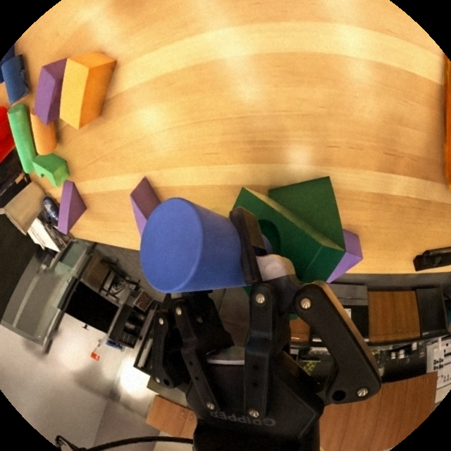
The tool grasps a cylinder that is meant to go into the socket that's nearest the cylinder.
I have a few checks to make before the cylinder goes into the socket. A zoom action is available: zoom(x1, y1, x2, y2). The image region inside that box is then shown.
zoom(50, 170, 280, 400)
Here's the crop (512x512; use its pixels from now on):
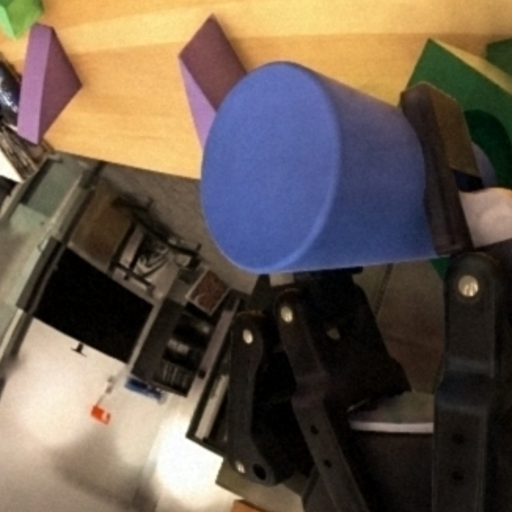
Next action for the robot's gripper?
Swing the cylinder's back end 25° away from the camera, pivoting on its leading end. Move the cylinder 8 mm up in the image. Then push it straight in.
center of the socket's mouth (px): [464, 174]
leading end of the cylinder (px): [441, 194]
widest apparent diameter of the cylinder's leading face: 123 px
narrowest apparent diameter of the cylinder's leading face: 109 px
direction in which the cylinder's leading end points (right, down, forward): [0.54, 0.22, 0.81]
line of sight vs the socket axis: 49°
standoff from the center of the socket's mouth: 9 mm
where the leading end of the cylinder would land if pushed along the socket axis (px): [461, 197]
